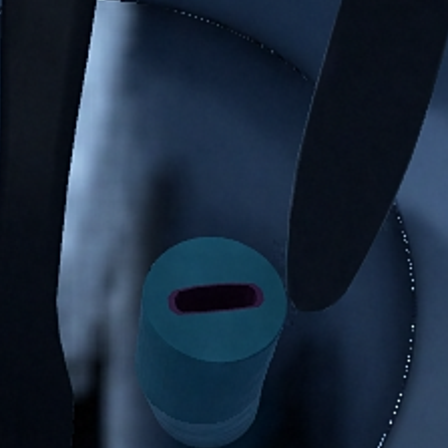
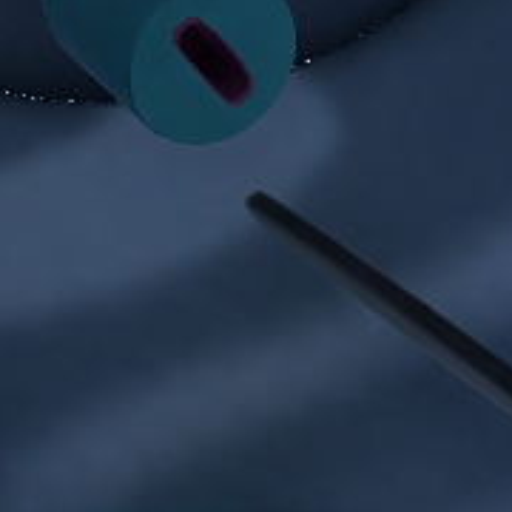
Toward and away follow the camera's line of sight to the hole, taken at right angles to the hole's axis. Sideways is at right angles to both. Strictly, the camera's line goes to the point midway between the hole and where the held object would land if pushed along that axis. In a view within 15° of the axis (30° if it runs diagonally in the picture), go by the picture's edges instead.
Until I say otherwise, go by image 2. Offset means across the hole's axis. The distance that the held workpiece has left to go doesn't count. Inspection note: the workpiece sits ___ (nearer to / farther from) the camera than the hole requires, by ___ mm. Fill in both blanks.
Farther from, 10.0 mm

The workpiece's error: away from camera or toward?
Away from the camera.

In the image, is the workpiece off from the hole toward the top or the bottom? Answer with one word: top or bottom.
bottom

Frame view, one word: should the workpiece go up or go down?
up

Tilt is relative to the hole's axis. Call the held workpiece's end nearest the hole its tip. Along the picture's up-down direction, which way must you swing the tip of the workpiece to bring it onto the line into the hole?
Upward
